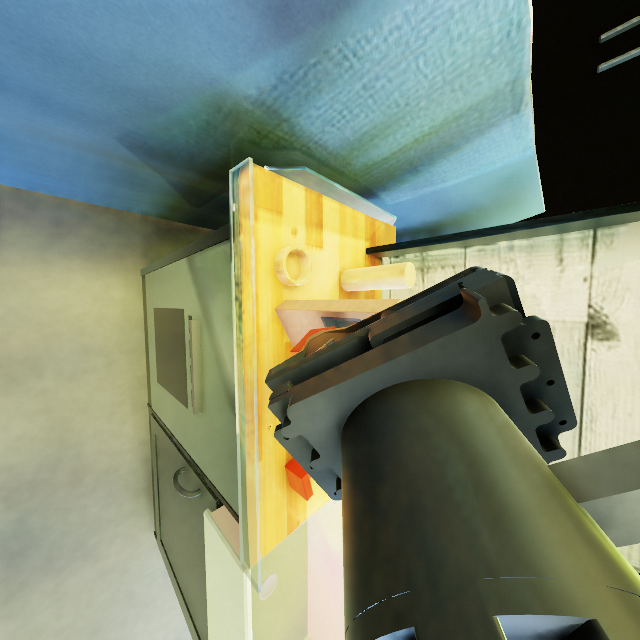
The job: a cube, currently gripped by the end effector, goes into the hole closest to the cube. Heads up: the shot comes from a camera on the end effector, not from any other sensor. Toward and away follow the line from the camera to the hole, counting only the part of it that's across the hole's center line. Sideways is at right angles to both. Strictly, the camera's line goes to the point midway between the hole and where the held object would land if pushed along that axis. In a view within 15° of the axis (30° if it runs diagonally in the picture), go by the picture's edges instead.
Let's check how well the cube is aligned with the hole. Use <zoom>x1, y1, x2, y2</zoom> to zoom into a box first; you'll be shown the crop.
<zoom>290, 300, 390, 400</zoom>
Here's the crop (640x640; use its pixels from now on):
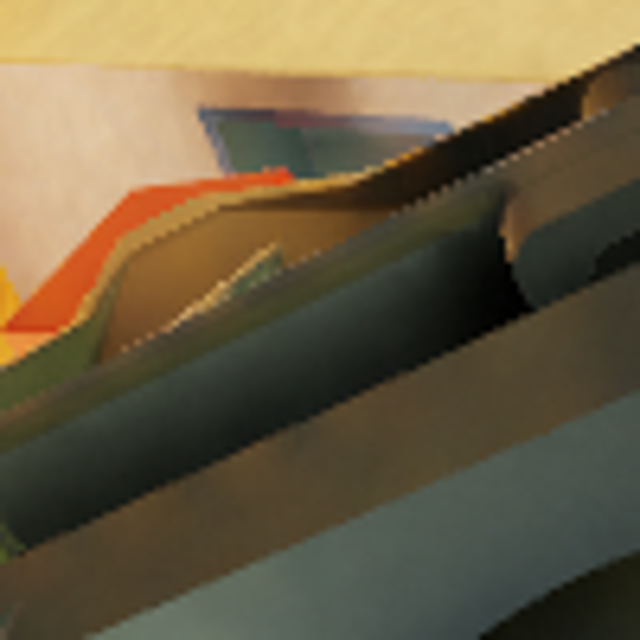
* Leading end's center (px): (265, 264)
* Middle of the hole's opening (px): (359, 235)
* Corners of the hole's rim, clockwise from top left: (213, 120), (437, 136), (513, 356), (294, 317)
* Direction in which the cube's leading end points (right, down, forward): [0.58, -0.61, 0.54]
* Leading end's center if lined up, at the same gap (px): (310, 289)
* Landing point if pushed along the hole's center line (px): (315, 212)
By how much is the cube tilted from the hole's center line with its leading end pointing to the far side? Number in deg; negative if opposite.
-3
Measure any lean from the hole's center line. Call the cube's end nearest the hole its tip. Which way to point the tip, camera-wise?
Away from the camera.
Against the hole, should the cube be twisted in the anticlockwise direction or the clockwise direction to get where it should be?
clockwise
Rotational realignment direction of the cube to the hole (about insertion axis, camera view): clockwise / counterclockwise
clockwise
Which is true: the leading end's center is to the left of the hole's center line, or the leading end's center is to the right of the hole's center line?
Left
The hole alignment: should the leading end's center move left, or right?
Right
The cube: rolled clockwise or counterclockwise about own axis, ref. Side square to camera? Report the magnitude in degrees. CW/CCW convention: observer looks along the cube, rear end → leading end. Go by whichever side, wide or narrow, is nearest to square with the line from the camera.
Clockwise, 28°
